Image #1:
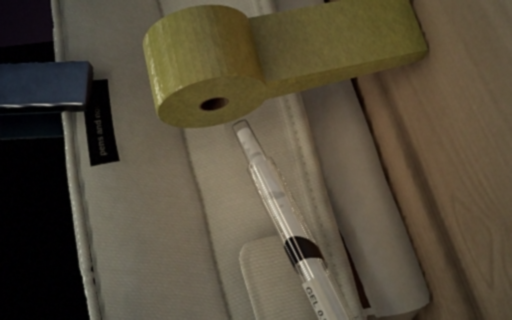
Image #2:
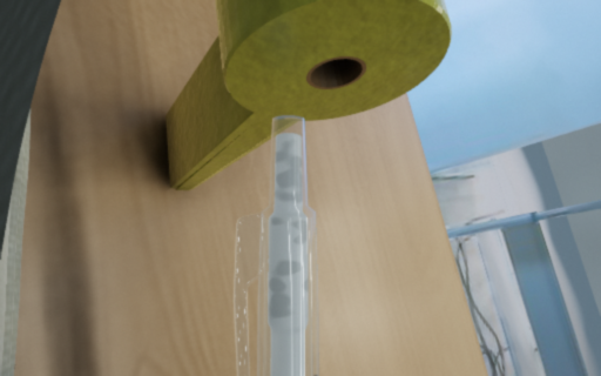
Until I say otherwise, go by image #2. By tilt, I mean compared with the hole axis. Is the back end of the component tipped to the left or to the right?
left
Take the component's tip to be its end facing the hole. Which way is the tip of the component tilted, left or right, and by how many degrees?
Right, 9 degrees
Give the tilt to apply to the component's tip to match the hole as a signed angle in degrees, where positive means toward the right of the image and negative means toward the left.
-9°
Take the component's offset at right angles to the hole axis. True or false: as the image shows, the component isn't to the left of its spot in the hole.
False
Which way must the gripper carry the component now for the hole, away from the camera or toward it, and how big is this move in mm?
Toward the camera, 0.9 mm.
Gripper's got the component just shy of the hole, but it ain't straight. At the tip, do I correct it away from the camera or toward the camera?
Away
